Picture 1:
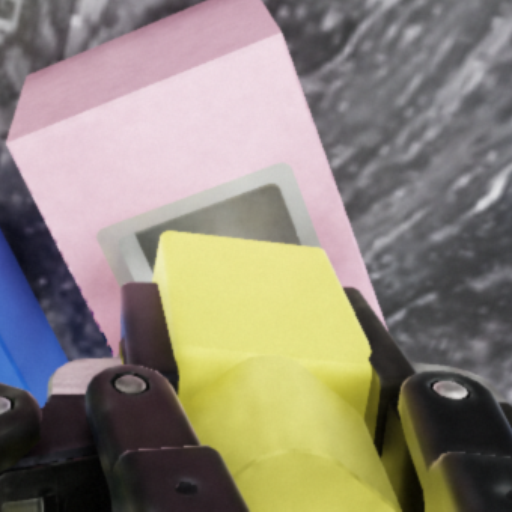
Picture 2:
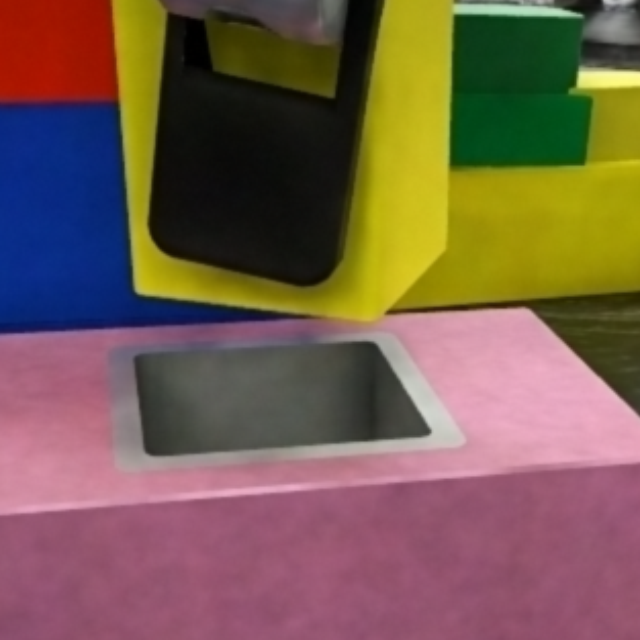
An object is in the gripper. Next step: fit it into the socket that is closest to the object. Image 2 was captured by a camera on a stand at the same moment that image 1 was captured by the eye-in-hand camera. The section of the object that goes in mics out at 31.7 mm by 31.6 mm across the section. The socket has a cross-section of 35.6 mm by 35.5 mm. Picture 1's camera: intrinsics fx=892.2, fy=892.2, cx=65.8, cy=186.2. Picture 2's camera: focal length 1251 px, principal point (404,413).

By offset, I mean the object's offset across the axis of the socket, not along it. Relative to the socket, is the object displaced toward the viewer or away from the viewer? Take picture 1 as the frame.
Toward the viewer
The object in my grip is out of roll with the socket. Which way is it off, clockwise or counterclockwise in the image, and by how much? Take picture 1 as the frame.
Clockwise, by 31°.
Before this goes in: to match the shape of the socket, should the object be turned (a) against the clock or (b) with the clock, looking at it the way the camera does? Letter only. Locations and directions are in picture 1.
a
